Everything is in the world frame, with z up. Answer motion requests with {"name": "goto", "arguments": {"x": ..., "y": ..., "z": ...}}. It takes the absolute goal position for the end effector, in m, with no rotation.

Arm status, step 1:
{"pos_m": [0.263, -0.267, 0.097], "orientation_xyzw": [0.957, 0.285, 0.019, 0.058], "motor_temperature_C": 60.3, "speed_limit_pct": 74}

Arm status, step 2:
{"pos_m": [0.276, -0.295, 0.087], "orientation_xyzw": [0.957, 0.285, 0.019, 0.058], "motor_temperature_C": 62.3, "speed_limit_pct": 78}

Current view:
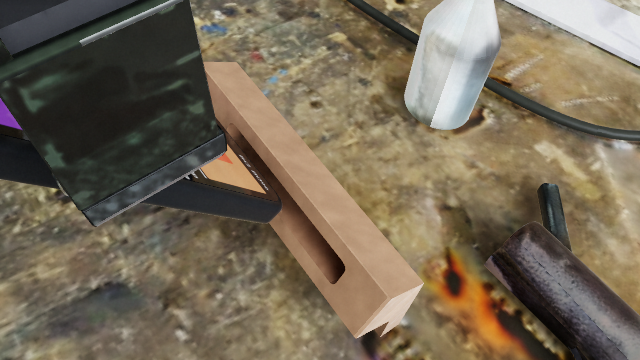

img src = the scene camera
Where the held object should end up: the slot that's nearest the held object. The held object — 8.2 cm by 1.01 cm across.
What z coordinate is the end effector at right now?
0.087 m

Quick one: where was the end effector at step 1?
[0.263, -0.267, 0.097]

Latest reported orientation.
[0.957, 0.285, 0.019, 0.058]

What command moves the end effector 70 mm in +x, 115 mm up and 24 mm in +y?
{"name": "goto", "arguments": {"x": 0.346, "y": -0.271, "z": 0.202}}
